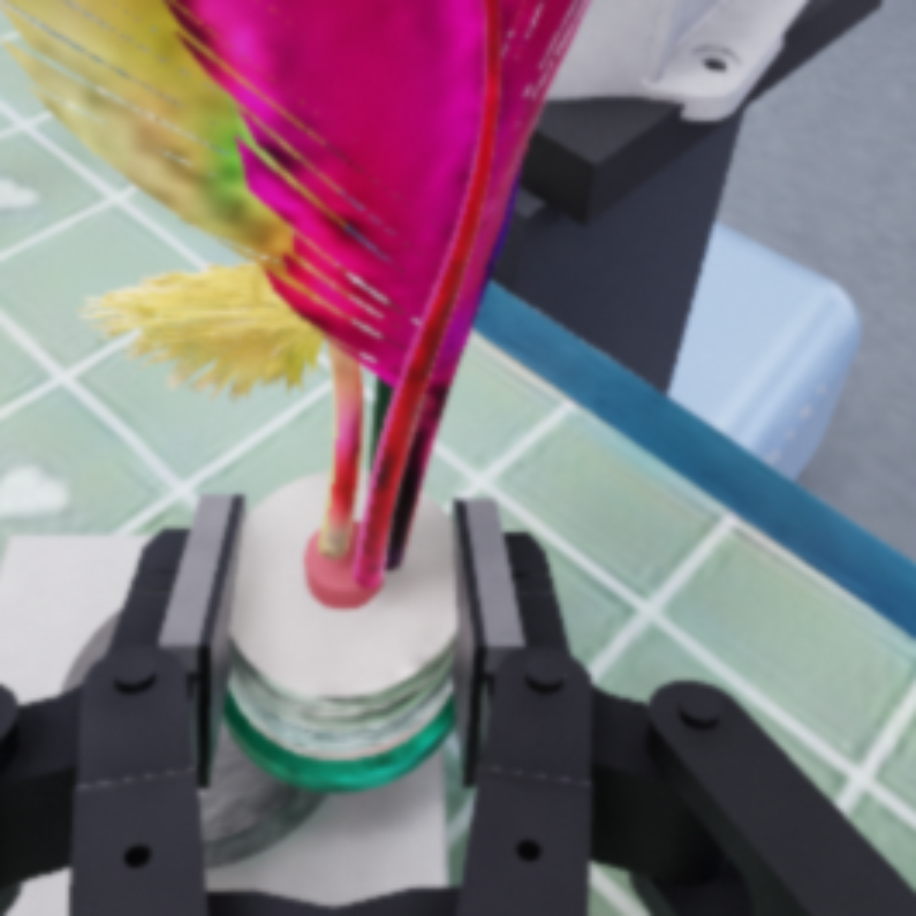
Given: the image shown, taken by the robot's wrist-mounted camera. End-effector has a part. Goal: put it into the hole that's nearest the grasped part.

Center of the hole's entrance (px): (209, 705)
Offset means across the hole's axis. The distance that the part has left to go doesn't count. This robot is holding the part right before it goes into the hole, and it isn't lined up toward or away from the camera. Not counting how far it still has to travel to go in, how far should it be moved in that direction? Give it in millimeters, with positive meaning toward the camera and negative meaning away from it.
-4.2 mm
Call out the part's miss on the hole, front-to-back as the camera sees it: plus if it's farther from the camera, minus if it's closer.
-4.2 mm
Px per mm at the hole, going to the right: 6.0
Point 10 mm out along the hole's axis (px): (206, 674)
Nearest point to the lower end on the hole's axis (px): (204, 651)
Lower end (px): (345, 660)
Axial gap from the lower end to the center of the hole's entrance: 1.71 cm
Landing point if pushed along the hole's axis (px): (343, 713)
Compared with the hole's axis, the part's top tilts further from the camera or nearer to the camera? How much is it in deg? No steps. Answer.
1° nearer
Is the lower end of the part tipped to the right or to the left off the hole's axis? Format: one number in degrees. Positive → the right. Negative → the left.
+1
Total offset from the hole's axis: 2.30 cm
